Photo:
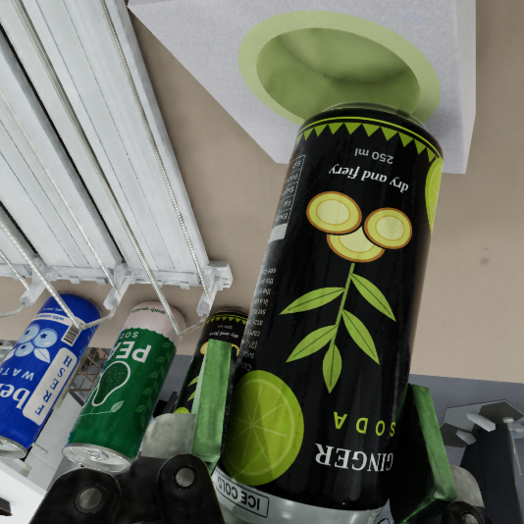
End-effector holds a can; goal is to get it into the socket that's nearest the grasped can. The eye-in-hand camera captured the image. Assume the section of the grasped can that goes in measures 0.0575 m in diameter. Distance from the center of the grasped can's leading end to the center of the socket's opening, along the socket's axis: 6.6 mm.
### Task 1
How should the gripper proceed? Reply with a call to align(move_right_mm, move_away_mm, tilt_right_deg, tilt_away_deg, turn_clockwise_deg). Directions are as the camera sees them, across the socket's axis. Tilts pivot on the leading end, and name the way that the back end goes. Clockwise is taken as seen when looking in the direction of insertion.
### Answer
align(-16.7, -16.7, 0, 4, 0)
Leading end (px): (371, 137)
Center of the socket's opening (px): (336, 89)
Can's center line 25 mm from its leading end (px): (359, 194)
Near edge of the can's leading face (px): (383, 101)
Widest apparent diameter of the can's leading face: 121 px
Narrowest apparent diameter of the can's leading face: 66 px
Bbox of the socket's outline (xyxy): [256, 28, 419, 131]
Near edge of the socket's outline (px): (344, 30)
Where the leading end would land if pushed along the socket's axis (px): (374, 122)
